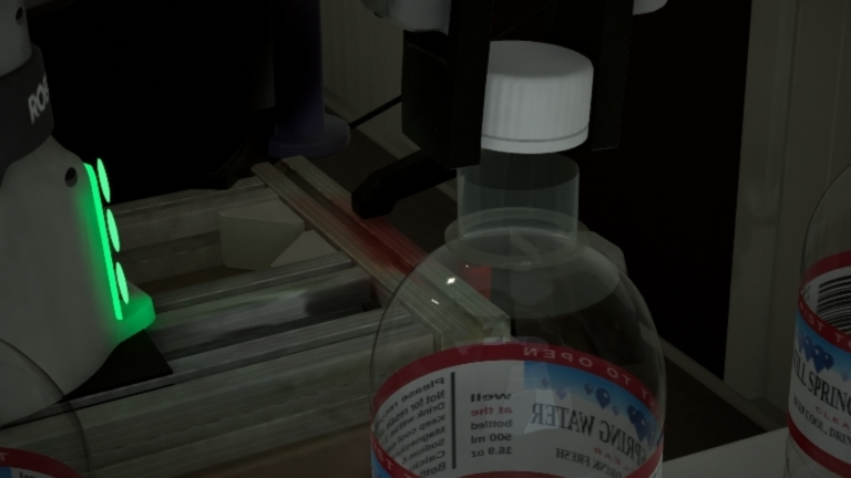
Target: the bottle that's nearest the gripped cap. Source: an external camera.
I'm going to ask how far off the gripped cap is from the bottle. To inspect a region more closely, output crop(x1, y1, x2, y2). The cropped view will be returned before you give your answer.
crop(370, 0, 700, 330)
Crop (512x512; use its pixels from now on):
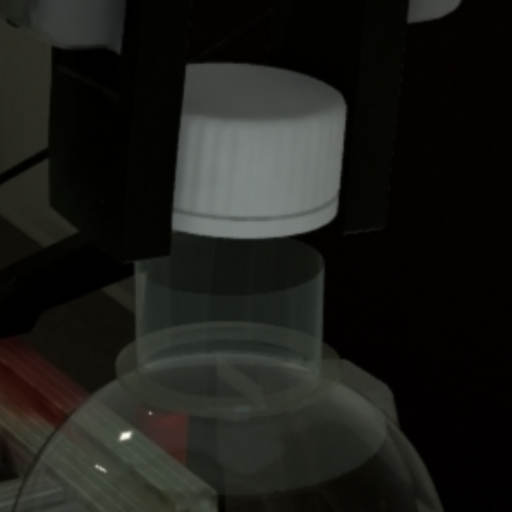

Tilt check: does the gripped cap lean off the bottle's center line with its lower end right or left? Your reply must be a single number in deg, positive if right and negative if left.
-4.2

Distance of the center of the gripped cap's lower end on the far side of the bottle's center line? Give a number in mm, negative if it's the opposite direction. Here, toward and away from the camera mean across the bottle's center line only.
+4.6

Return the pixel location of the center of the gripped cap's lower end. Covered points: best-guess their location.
(228, 200)

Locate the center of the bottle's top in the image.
(228, 360)

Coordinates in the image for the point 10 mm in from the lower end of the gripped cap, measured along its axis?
(234, 126)

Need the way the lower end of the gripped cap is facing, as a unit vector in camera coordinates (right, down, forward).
[-0.05, 0.91, 0.40]

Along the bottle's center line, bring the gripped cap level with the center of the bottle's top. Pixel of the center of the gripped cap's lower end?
(227, 347)

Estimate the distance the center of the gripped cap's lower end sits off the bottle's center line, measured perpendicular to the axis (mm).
4.6 mm

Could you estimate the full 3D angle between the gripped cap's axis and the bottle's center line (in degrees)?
4.2 degrees
